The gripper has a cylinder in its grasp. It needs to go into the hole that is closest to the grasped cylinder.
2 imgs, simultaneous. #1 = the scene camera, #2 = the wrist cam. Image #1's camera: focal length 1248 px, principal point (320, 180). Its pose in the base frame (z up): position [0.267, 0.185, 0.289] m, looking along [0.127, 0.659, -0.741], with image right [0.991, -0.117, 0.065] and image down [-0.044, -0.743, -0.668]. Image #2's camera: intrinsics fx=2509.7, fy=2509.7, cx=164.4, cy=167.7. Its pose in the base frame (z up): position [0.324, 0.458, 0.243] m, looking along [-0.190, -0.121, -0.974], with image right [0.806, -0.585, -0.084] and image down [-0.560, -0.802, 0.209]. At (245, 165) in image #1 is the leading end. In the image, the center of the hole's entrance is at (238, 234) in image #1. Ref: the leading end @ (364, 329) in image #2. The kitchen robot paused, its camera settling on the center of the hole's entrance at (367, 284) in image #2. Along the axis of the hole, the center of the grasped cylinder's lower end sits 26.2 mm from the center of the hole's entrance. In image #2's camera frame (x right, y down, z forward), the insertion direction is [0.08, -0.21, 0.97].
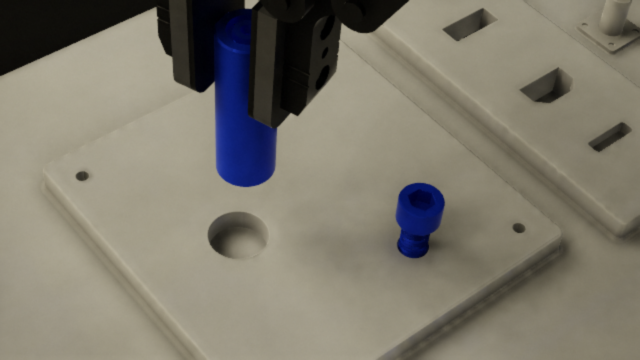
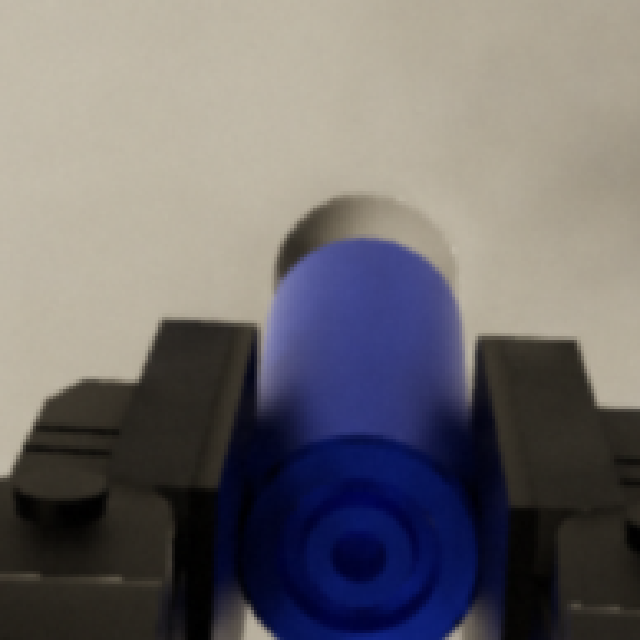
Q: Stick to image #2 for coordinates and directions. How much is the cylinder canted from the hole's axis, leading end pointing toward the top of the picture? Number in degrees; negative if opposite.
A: 1
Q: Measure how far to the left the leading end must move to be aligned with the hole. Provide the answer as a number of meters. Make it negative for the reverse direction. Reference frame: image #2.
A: 0.000
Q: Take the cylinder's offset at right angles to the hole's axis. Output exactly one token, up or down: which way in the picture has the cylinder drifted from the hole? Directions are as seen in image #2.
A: up
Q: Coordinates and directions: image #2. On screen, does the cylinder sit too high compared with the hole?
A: Yes
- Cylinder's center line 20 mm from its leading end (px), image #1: (246, 114)
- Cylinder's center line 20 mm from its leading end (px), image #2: (362, 408)
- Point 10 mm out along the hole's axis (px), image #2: (366, 312)
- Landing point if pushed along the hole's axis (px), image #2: (366, 253)
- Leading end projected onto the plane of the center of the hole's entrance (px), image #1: (243, 227)
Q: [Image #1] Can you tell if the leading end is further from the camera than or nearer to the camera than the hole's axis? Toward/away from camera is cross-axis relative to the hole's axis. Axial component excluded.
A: Further
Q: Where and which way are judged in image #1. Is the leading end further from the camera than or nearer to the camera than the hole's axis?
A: Further
